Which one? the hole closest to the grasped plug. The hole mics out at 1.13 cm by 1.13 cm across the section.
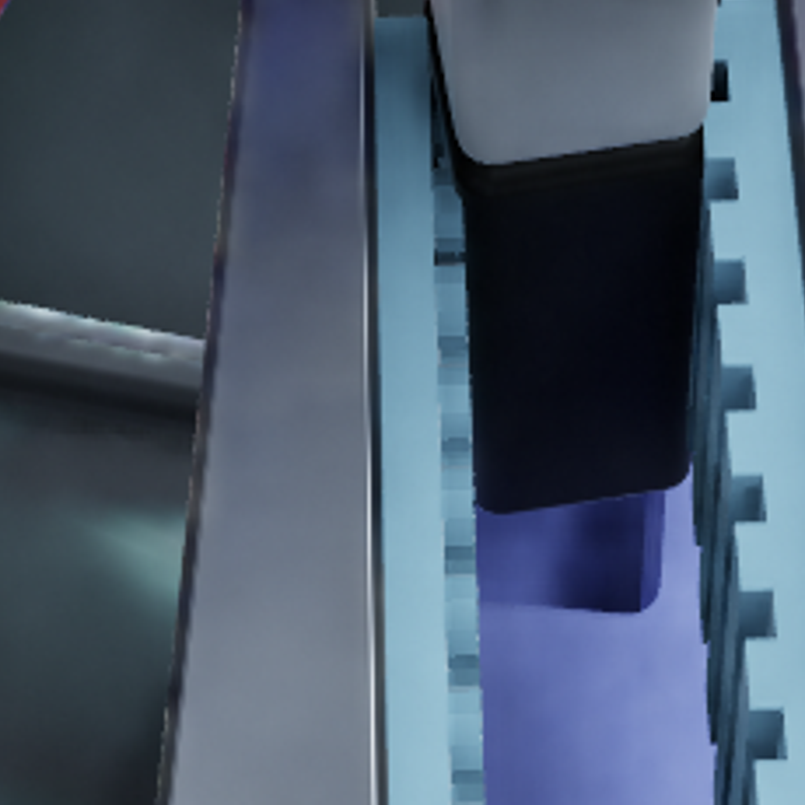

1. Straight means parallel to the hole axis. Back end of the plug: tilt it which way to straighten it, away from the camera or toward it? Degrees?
Toward the camera, 4°
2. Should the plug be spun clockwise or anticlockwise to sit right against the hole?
clockwise
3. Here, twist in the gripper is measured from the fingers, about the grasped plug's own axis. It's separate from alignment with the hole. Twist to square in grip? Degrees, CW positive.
+7°
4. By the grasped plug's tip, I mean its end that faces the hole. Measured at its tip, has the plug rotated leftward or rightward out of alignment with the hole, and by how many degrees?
Rightward, 5°
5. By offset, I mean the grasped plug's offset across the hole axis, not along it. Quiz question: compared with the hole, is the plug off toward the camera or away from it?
Toward it
